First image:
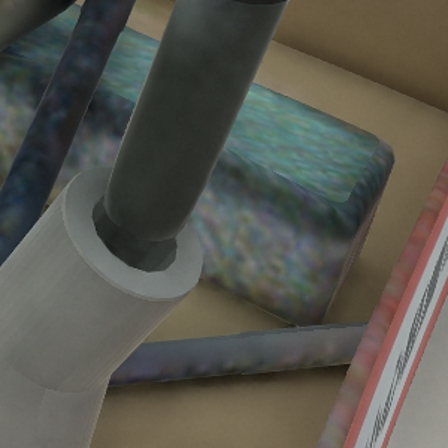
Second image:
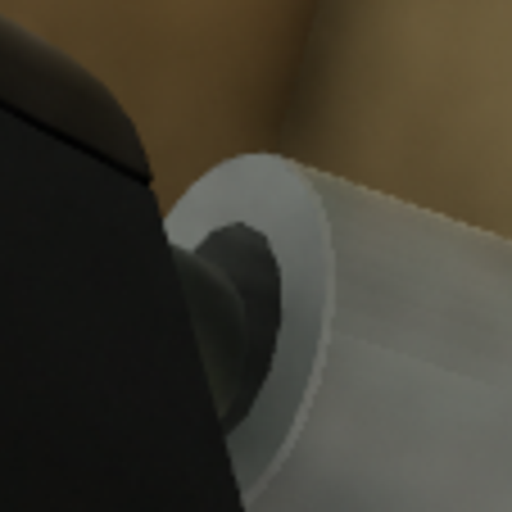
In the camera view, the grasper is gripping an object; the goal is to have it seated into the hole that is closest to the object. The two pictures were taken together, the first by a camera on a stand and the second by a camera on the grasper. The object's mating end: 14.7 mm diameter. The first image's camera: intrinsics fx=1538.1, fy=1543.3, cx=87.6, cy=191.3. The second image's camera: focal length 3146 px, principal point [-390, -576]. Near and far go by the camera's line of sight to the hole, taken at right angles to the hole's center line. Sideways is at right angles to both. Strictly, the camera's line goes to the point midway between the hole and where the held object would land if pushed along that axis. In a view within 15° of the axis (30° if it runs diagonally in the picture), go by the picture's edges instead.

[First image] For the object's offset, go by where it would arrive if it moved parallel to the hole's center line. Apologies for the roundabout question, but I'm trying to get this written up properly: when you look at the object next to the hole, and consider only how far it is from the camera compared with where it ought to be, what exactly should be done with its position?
Move it closer to the camera
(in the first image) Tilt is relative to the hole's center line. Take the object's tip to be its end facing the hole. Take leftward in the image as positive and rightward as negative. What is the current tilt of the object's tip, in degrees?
-14°
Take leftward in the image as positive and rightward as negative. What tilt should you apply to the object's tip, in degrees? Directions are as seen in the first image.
14°
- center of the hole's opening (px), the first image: [135, 231]
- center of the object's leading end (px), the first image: [141, 216]
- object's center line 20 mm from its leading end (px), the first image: [180, 124]
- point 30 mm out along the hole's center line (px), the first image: [240, 111]
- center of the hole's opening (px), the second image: [214, 335]
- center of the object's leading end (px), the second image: [188, 357]
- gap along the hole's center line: 1.6 mm
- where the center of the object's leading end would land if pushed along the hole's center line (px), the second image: [208, 364]
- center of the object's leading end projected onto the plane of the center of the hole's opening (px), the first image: [136, 222]
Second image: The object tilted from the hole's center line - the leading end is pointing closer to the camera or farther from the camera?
farther
